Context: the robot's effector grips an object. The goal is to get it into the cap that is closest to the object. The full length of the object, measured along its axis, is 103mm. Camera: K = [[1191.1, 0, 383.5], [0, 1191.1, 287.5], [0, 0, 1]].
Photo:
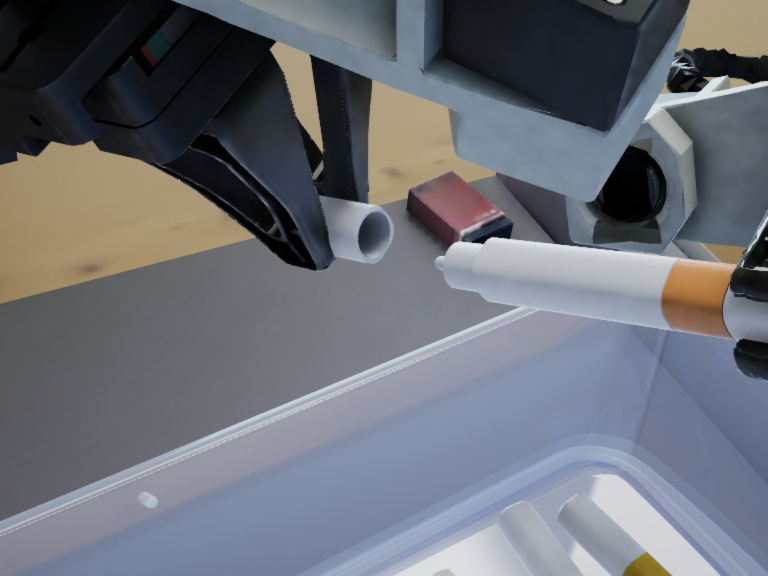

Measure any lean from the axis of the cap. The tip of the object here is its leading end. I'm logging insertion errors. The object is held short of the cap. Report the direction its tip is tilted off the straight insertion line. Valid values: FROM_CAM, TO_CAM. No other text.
FROM_CAM
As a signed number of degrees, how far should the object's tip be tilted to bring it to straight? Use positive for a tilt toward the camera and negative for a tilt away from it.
+2°
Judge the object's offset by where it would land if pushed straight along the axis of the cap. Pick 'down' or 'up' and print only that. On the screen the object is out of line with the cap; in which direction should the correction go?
up
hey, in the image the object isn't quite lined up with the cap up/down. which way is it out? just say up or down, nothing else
down
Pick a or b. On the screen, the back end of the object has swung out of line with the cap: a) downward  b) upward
b
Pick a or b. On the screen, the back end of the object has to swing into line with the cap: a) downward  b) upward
a
